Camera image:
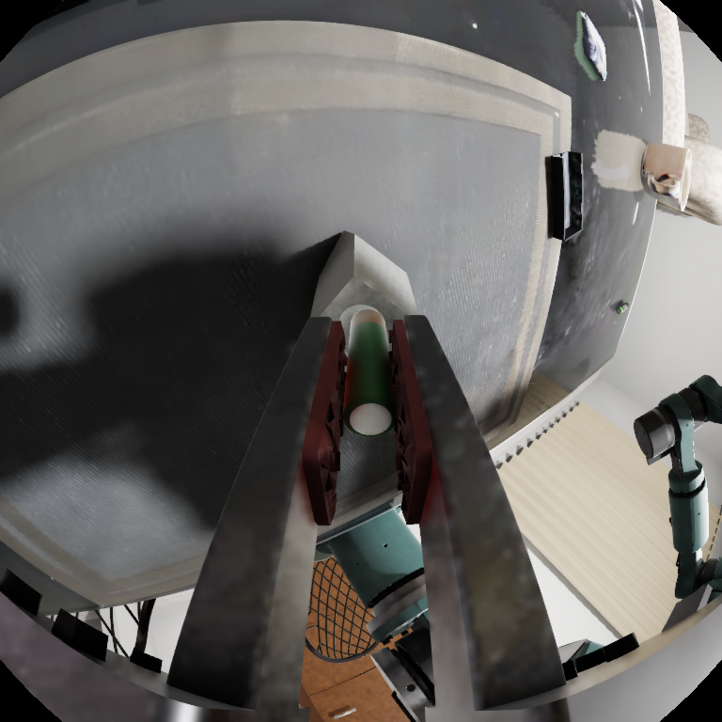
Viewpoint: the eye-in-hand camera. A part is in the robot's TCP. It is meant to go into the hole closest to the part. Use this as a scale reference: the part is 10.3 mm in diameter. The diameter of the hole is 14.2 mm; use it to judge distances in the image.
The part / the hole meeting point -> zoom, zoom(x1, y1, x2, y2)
zoom(270, 230, 470, 430)
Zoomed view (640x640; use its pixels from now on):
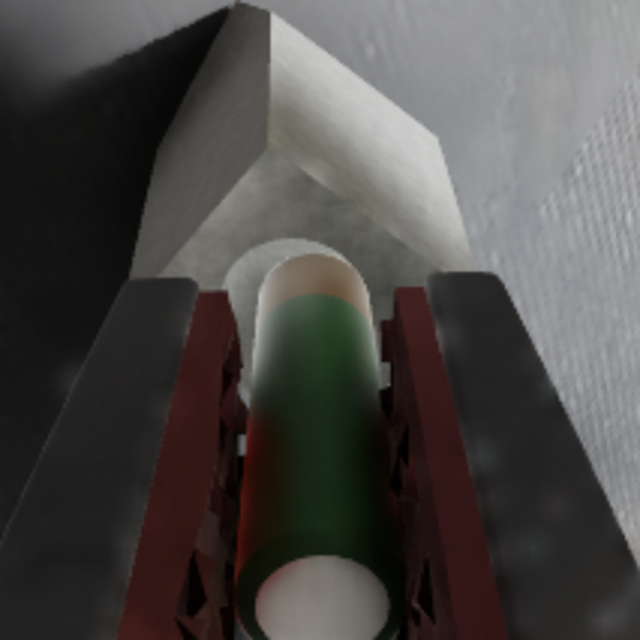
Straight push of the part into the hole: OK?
Not yet. Tilt the part's tail end 11° away from the camera, pivoting on its leading end. Move the part 2.1 mm left and 3.8 mm away from the camera. Then push it straight in.
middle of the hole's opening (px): (291, 299)
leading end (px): (313, 297)
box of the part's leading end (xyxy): [260, 247, 365, 344]
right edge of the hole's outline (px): (362, 297)
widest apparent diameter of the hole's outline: 141 px
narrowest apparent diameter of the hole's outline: 116 px
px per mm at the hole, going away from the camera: 8.2
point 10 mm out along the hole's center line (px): (293, 360)
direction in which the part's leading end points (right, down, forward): [0.01, -0.50, 0.86]
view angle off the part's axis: 23°
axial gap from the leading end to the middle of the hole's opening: 5.2 mm
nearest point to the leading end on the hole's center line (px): (292, 330)
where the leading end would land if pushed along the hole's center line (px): (311, 267)
